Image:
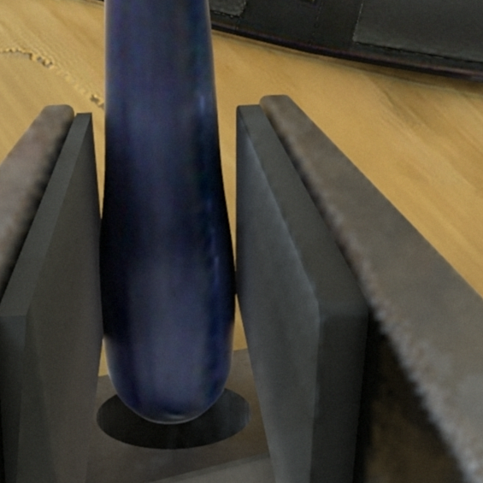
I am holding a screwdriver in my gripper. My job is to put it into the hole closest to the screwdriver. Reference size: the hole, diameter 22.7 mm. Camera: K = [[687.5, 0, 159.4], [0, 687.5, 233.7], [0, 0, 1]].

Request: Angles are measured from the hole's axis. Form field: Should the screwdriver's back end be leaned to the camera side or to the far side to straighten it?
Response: The back end should be leaned 5° to the far side.
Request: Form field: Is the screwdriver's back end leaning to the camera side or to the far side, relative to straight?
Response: The back end leans 5° to the camera side.
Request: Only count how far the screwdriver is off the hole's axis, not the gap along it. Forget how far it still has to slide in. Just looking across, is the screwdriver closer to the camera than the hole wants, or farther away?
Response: closer
